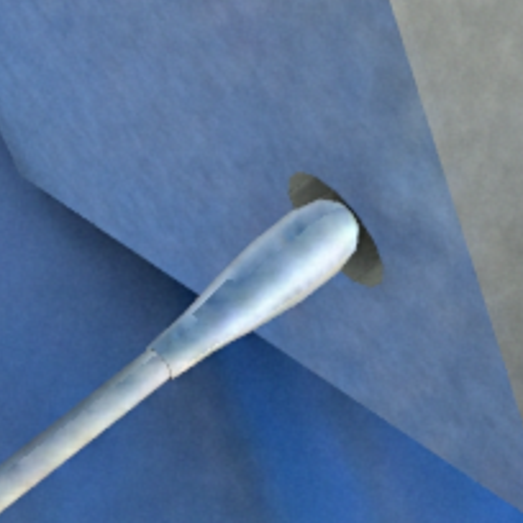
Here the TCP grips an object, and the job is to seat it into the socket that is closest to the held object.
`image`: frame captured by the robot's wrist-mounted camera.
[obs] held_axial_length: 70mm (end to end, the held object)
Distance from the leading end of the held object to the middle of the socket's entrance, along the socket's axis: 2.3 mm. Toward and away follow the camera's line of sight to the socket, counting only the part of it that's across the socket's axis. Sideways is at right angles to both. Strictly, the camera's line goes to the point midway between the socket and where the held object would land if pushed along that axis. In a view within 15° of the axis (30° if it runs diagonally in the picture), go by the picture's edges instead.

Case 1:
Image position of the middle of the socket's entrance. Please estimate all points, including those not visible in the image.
(334, 229)
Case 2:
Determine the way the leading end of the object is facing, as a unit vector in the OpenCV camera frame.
[0.73, -0.49, 0.47]
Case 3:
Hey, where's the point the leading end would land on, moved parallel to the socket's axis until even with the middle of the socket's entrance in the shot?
(375, 193)
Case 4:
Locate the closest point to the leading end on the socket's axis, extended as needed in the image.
(308, 250)
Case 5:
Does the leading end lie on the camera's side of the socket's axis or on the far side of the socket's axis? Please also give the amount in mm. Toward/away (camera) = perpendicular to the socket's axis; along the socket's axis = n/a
8.9 mm to the camera's side
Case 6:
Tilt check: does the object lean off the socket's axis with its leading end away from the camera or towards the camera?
away
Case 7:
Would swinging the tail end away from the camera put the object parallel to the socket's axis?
yes
